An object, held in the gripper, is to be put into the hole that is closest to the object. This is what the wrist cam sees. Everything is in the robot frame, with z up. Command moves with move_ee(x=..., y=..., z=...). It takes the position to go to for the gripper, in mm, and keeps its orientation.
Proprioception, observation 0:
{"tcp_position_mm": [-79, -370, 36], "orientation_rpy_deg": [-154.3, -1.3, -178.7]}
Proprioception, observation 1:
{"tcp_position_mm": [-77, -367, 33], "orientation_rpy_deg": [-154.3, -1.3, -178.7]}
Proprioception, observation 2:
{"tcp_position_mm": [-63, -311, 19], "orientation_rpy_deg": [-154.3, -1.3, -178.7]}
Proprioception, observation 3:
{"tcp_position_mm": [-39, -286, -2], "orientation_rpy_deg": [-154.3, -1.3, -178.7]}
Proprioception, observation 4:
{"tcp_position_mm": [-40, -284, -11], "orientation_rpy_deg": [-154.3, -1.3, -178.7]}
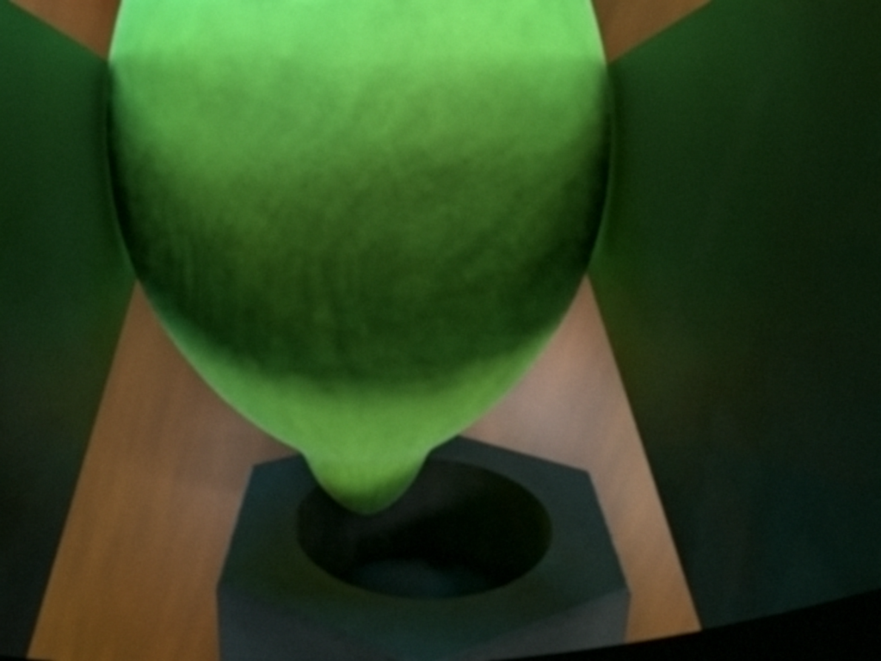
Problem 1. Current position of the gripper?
[-40, -284, -11]
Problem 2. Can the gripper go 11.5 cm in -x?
move_ee(x=-155, y=-284, z=-11)
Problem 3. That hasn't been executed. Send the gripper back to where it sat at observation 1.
move_ee(x=-77, y=-367, z=33)
